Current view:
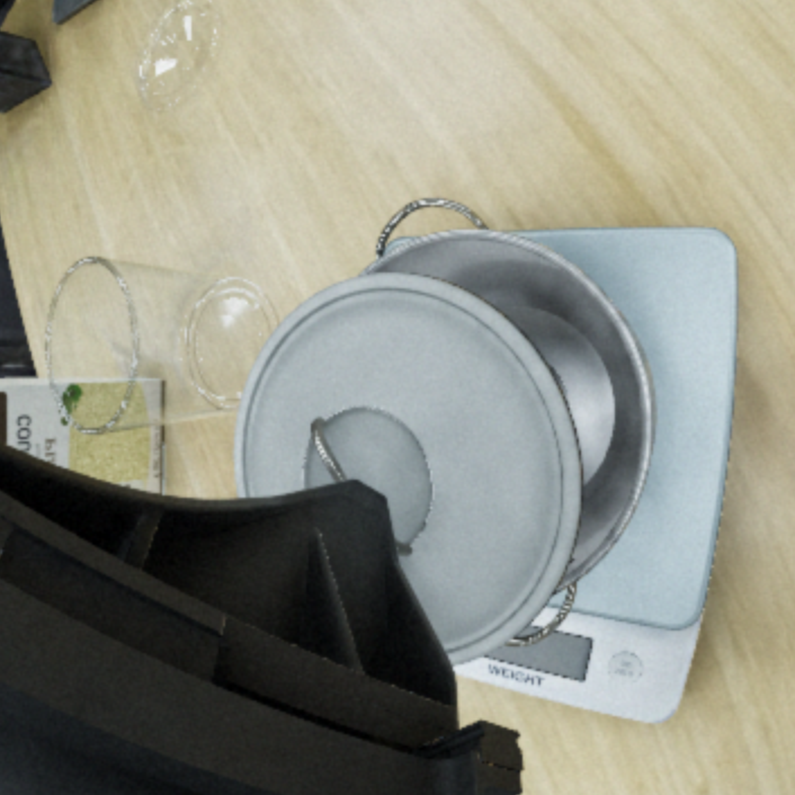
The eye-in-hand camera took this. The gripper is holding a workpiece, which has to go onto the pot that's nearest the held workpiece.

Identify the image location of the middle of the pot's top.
(454, 425)

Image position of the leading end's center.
(385, 477)

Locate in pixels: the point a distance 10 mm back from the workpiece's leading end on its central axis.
(366, 483)

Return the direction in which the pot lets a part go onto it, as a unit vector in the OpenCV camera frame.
[0.62, -0.04, 0.79]

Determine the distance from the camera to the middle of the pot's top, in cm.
18.9 cm

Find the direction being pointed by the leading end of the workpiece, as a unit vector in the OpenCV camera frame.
[0.63, -0.04, 0.78]

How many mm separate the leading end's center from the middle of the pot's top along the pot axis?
16.4 mm

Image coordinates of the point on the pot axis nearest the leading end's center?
(430, 431)

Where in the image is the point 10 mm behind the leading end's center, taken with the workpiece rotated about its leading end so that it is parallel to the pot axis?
(366, 483)

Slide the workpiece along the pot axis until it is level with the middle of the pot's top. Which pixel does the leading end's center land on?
(411, 468)

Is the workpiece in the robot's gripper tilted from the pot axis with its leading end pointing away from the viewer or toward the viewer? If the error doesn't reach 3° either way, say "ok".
ok

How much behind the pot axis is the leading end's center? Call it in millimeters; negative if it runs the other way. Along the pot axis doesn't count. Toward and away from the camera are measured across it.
19.3
